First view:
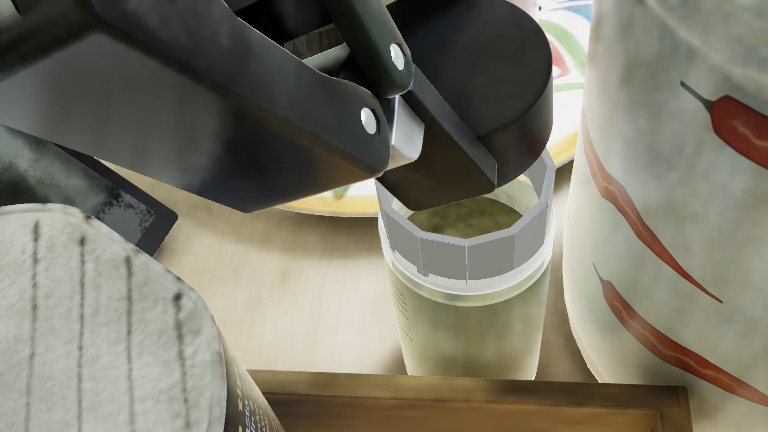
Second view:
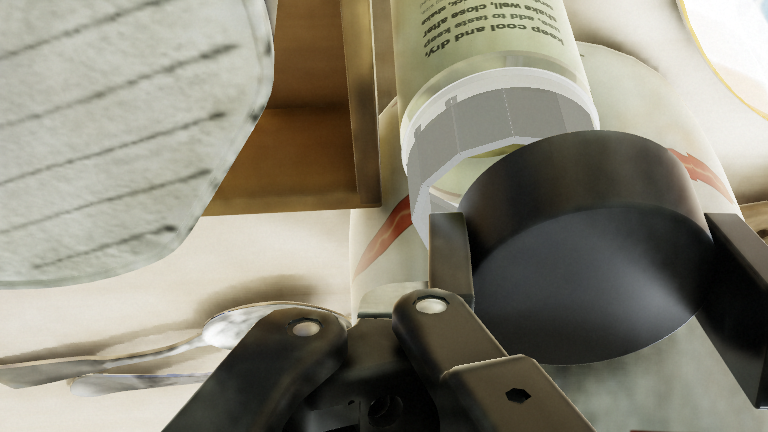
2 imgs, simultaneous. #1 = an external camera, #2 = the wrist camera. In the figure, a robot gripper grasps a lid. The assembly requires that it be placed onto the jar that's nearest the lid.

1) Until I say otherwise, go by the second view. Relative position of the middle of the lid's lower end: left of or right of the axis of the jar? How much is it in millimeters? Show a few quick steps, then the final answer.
Leading end at (570, 221), jar at (513, 211)
Gap along the axis ≈ 6.9 mm
Pushed straight on, it lands at (564, 197)
Its miss has a component of 53.1 px right
Scale that way ≈ 4.7 px/mm
Offset = 53.1 / 4.7 = 11.3 mm
Answer: right, 11.3 mm
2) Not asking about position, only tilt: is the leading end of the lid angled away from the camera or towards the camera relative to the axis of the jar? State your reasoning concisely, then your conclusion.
Leading end at (570, 221)
20 mm back along its center line: (589, 295)
If it were straight, that would be at (589, 298)
The difference has a component of 3.0 px towards the camera
At about 2.95 px/mm, that's 3.0 / 2.95 = 1.0 mm
Its back end leans asin(1.0 / 20) = 3° that way, so its leading end points away from the camera
Answer: away
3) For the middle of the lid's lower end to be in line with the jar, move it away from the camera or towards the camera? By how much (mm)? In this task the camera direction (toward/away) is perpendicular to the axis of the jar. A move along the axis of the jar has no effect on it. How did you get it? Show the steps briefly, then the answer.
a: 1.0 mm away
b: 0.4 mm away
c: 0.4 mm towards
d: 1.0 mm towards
The second view: leading end at (570, 221), jar at (513, 211)
The first view: leading end at (449, 117), jar at (463, 169)
Let g be the gap along the axis, d the offset away from the second view's camera, and s the offset to the right in the second view
s ≈ 11.3 mm
In the second view it looks 4.2 mm out along the axis: 0.75 g + 0.66 d - 0.03 s = 4.2
In the first view it looks -2.9 mm across the axis (right is positive): 0.99 d - 0.17 s = -2.9
Solving: g = 6.9 mm, d = -1.0 mm
Answer: a
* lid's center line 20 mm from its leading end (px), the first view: (440, 58)
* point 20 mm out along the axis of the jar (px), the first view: (461, 113)
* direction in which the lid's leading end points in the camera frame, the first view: [0.16, 0.56, 0.81]
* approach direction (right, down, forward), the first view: [0.11, 0.57, 0.81]
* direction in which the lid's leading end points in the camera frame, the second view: [-0.02, -0.71, 0.70]
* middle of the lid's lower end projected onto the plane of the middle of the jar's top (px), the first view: (450, 136)
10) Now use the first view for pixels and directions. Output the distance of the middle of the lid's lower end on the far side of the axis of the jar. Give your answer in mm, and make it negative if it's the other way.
+11.0
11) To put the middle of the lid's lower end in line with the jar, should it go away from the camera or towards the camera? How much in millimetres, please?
towards, 11.0 mm
